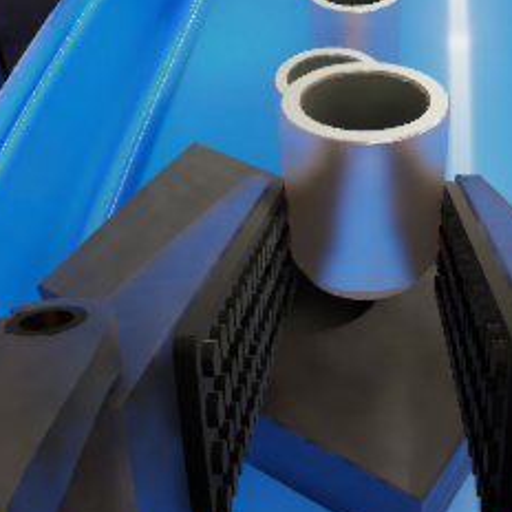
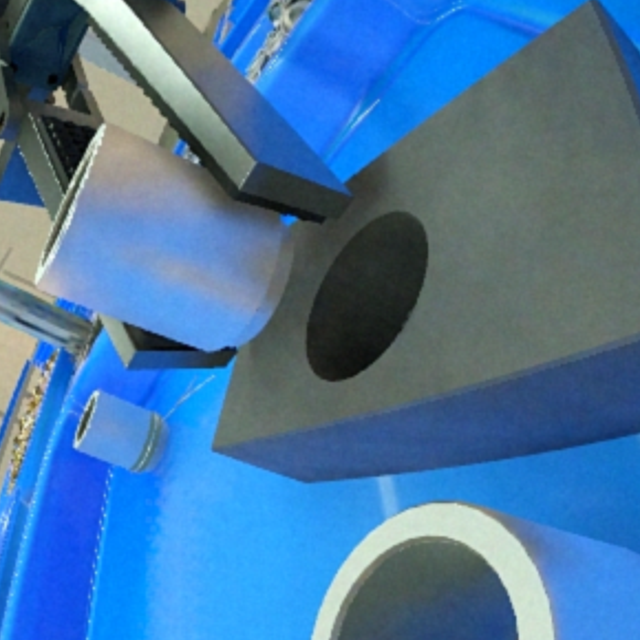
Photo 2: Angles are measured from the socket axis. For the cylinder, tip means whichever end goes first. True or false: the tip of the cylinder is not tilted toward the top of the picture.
False
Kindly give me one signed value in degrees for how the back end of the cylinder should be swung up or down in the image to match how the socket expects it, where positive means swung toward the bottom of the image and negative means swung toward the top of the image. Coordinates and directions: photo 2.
-3°
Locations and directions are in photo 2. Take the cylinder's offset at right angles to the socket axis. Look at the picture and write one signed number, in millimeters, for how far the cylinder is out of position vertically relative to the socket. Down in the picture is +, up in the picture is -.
+6 mm
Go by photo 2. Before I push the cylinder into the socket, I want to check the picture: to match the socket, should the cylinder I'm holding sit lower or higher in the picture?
higher
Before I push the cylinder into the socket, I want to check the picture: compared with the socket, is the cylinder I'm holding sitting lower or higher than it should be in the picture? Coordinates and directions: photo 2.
lower
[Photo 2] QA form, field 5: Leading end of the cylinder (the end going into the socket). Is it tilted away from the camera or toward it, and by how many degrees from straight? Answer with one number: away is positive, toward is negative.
6°
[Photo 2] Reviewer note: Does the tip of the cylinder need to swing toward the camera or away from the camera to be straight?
The tip needs to swing 6° toward the camera.
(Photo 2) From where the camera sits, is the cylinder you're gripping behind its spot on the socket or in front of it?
Behind
